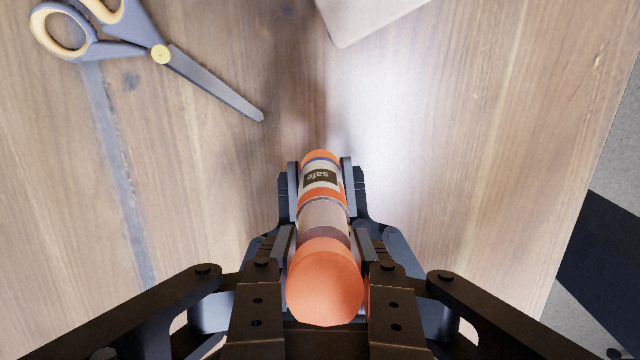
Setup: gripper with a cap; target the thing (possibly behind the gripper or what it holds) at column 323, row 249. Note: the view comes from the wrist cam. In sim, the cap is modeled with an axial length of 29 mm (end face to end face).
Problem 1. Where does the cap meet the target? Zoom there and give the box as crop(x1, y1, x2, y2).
crop(230, 190, 400, 360)
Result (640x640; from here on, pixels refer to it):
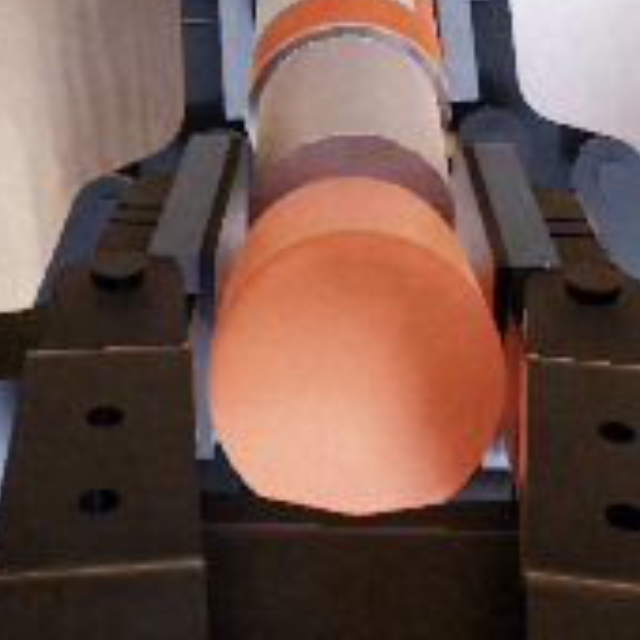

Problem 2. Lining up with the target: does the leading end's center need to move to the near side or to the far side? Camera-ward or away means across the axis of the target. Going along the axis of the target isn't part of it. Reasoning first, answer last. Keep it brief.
Leading end at (350, 298), target at (352, 223)
Gap along the axis ≈ 7.9 mm
Pushed straight on, it lands at (349, 254)
Its miss has a component of 31.6 px to the far side
Scale that way ≈ 7.15 px/mm
Offset = 31.6 / 7.15 = 4.4 mm
=> near side

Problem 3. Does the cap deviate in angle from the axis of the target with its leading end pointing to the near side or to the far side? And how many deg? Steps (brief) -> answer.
Leading end at (350, 298)
20 mm back along its center line: (354, 353)
If it were straight, that would be at (355, 432)
The difference has a component of 66.2 px to the near side
At about 8.16 px/mm, that's 66.2 / 8.16 = 8.1 mm
Its back end leans asin(8.1 / 20) = 24° that way, so its leading end points to the far side
=> 24° to the far side
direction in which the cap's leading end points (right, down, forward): [-0.01, 0.01, 1.00]
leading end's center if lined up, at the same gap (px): (353, 265)
